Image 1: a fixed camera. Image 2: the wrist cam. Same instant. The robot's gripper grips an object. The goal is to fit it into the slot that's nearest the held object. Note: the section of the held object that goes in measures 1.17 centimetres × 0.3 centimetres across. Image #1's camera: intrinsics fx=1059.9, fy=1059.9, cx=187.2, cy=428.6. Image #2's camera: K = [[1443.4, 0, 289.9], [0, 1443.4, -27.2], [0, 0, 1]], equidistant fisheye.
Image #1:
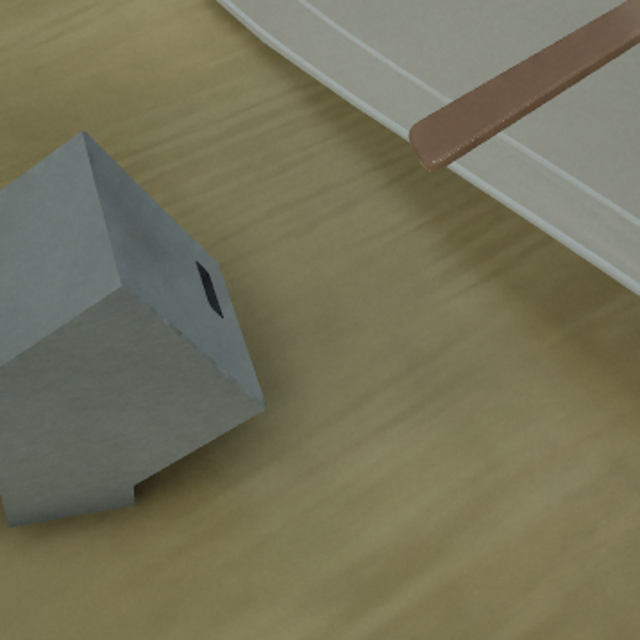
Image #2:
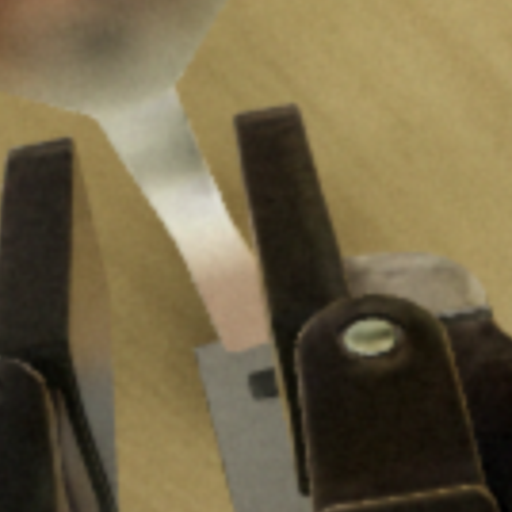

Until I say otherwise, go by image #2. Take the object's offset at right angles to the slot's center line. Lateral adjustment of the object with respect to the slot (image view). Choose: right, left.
Left

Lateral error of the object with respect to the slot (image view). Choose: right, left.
Right

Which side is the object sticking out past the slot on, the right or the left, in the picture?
right

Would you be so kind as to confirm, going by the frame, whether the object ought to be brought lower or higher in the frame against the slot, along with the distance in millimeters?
Higher, 1.5 mm

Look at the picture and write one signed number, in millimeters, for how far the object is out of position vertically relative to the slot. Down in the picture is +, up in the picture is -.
+1.5 mm

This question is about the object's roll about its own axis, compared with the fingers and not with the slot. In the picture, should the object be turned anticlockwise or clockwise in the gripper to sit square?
clockwise

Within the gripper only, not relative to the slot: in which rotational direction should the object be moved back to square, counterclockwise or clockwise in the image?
Clockwise

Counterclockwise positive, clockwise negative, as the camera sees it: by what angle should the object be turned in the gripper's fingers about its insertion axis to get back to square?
-8°
